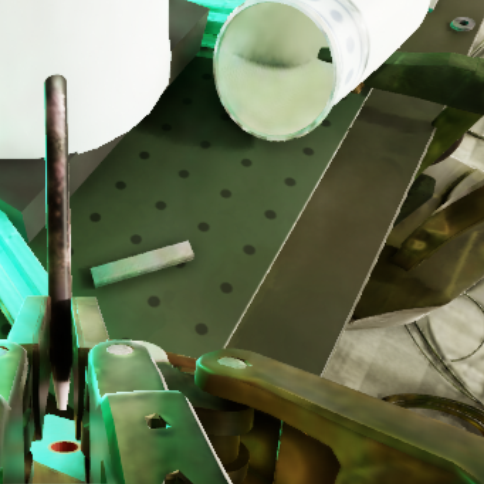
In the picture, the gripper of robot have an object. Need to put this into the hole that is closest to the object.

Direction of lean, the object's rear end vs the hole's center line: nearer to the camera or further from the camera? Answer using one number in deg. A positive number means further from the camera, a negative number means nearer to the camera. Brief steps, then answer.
If it were straight, the object would be seen about 73° from end-on
It's seen about 74° from end-on
Its rear end leans 74 - 73 = 1° further from the camera, so its leading end points nearer to the camera
Answer: 1
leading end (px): (61, 409)
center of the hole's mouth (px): (64, 446)
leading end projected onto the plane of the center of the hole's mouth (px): (64, 447)
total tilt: 3 degrees
